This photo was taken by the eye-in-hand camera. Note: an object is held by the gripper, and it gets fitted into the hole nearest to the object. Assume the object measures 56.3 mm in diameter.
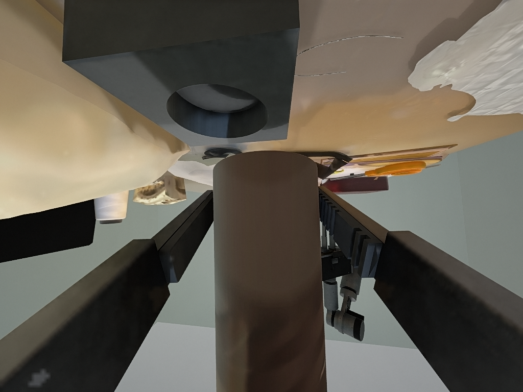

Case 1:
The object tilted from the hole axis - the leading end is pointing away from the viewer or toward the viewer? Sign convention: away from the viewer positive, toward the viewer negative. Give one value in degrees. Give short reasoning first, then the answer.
If it were straight, the object would be seen about 78° from end-on
It's seen about 71° from end-on
Its tail end leans 78 - 71 = 7° toward the viewer, so its leading end points away from the viewer
Answer: 7

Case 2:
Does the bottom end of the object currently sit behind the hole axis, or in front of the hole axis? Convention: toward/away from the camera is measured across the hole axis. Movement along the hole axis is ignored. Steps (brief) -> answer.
Leading end at (264, 171), hole at (221, 118)
Gap along the axis ≈ 34.5 mm
Pushed straight in, it lands at (262, 112)
Its miss has a component of 7.2 px toward the viewer
Scale that way ≈ 0.92 px/mm
Offset = 7.2 / 0.92 = 7.8 mm
Answer: In front

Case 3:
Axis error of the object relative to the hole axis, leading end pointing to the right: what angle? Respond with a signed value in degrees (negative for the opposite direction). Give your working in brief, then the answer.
Leading end at (264, 171)
50 mm back along its center line: (267, 265)
If it were straight, that would be at (267, 262)
The difference has a component of 1.9 px to the left
At about 1.88 px/mm, that's 1.9 / 1.88 = 1.0 mm
Its tail end leans asin(1.0 / 50) = 1° that way, so its leading end points to the right
Answer: 1

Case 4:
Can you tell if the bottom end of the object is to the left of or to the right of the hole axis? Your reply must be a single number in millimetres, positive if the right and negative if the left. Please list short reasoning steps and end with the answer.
Leading end at (264, 171), hole at (221, 118)
Gap along the axis ≈ 34.5 mm
Pushed straight in, it lands at (262, 112)
Its miss has a component of 41.9 px to the right
Scale that way ≈ 1.7 px/mm
Offset = 41.9 / 1.7 = 24.6 mm
Answer: 24.6
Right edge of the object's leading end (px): (312, 172)
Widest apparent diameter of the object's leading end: 104 px
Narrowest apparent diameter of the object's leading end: 35 px
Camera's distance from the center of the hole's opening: 11.4 cm
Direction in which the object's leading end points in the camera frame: [-0.03, -0.98, 0.18]
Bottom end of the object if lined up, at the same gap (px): (222, 174)
